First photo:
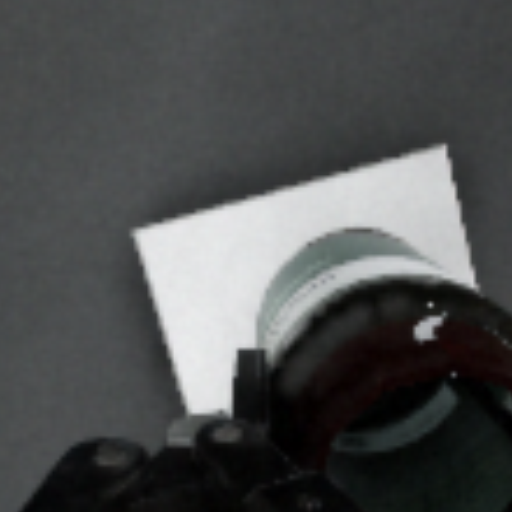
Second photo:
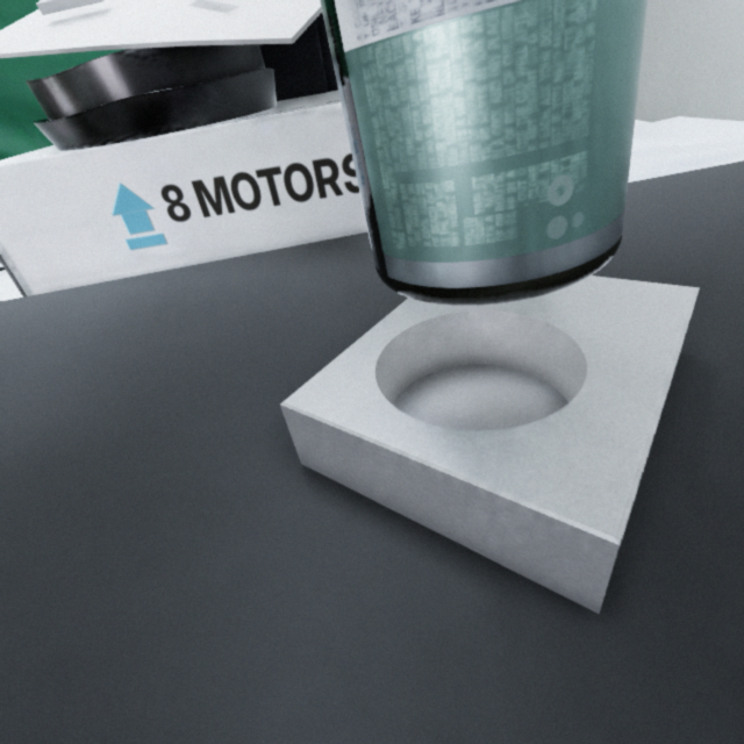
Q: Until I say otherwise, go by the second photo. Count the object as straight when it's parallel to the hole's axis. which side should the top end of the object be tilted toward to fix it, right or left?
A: right

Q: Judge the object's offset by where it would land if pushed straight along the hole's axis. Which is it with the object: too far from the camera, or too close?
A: Too far from the camera, 3.0 mm.

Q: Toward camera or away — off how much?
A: 3.0 mm away from the camera.

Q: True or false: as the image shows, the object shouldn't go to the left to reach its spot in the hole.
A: False

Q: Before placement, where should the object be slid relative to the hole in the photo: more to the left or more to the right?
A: It should be slid more to the left.

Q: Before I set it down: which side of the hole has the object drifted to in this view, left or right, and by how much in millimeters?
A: Right, 4.7 millimeters
